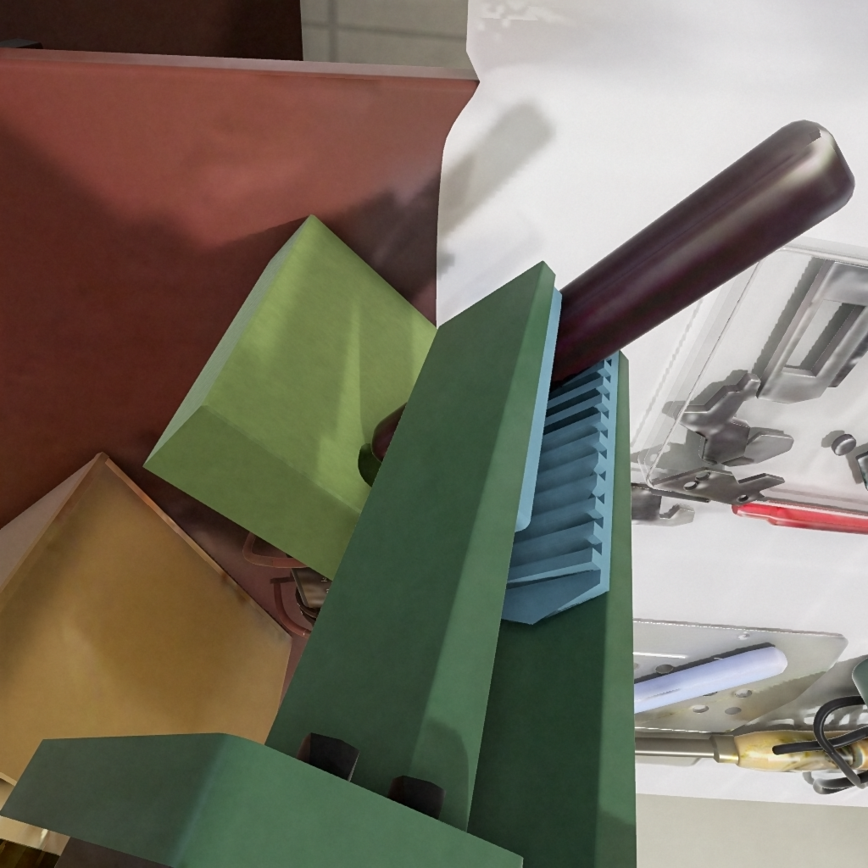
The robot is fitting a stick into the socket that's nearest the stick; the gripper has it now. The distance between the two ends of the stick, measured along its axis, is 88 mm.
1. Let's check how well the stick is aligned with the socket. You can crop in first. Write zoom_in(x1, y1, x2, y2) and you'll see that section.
zoom_in(290, 390, 450, 550)
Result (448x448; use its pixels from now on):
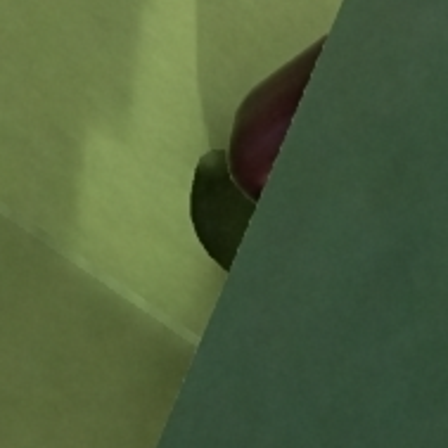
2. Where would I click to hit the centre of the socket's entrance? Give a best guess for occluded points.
(267, 237)
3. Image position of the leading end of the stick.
(274, 188)
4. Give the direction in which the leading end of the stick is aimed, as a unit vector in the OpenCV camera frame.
[-0.73, 0.49, 0.48]
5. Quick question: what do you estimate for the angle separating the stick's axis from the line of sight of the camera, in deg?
56 degrees
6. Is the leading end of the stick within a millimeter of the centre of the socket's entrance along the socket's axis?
yes
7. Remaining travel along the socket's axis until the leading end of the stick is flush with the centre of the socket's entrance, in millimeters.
0.6 mm
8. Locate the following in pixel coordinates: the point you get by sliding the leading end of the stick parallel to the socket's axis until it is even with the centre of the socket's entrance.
(268, 193)
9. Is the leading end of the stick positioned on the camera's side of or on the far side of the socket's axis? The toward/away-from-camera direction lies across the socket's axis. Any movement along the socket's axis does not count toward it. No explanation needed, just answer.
far side
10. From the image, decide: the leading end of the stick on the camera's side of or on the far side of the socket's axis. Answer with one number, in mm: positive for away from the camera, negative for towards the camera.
3.6
